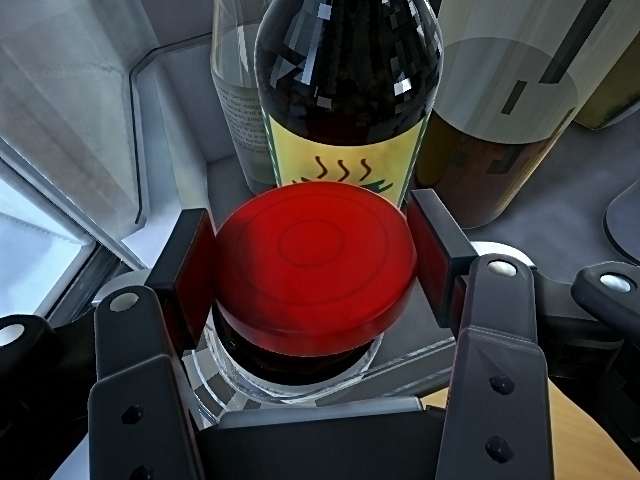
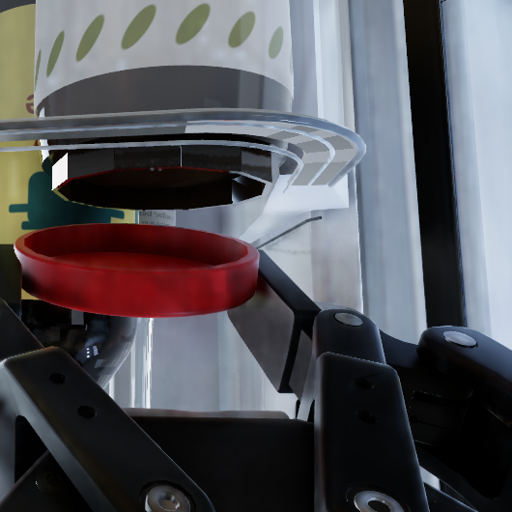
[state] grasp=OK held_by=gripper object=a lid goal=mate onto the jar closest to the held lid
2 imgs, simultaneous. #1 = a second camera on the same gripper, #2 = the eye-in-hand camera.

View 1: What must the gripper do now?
Swing the lid's back end 18° toward the camera, pivoting on its leading end. Shift the lid 6.7 mm left and 1.4 mm toward the camera. Then guide it straight on.

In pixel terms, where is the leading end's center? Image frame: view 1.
(314, 265)

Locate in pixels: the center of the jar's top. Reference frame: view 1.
(296, 286)

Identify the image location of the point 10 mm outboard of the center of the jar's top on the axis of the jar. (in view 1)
(294, 276)

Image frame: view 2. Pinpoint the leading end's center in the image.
(132, 242)

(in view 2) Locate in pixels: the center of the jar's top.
(158, 193)

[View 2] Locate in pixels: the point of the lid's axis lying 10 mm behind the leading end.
(130, 278)

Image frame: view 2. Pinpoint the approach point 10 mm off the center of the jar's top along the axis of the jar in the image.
(158, 230)

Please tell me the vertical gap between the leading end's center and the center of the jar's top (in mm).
13.5 mm

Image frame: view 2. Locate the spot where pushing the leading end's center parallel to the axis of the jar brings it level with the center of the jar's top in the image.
(132, 193)

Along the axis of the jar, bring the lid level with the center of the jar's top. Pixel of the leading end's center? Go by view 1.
(315, 280)
